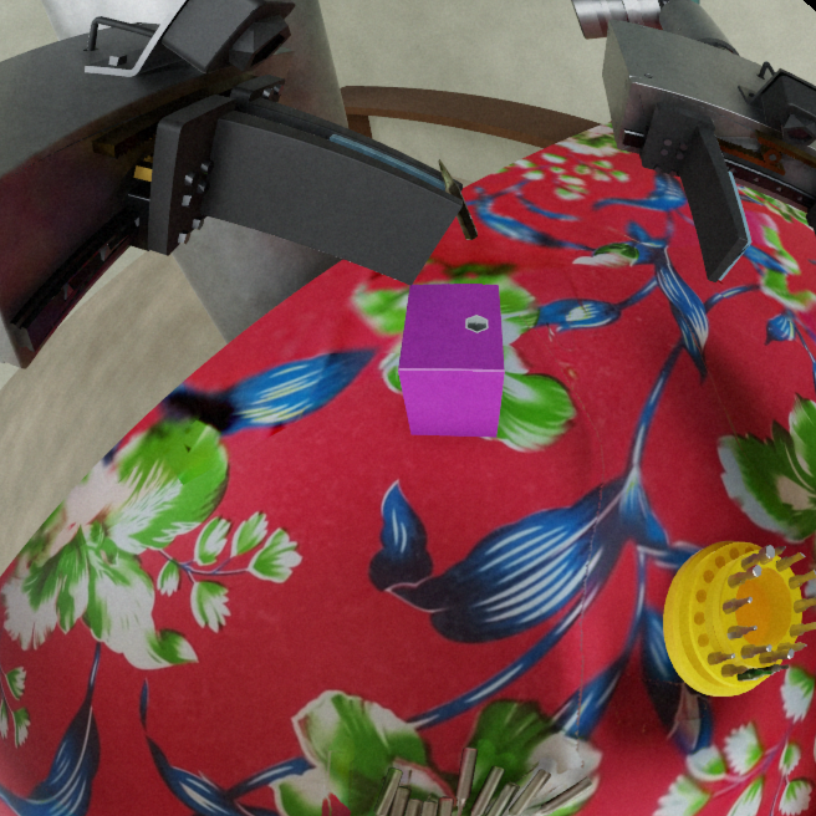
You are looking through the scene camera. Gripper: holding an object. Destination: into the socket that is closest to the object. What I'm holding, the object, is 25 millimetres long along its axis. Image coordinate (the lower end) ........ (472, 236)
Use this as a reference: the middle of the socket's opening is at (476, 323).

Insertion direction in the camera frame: [0.15, 0.48, 0.87]
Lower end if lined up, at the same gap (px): (476, 245)
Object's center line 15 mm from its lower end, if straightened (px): (470, 191)
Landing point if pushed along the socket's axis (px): (473, 314)
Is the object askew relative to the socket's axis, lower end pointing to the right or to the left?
Right
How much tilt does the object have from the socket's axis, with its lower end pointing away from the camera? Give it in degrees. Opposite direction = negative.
-5
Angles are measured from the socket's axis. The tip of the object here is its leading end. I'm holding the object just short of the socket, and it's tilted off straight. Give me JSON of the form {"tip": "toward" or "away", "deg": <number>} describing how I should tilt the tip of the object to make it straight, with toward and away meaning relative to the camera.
{"tip": "away", "deg": 5}
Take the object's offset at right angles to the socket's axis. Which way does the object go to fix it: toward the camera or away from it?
Toward the camera, 5 mm.
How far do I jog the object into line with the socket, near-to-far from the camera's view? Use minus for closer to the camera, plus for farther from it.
-5 mm
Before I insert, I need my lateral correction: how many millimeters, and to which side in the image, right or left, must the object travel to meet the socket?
1 mm, right
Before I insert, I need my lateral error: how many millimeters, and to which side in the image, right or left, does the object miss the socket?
1 mm, left
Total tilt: 19 degrees
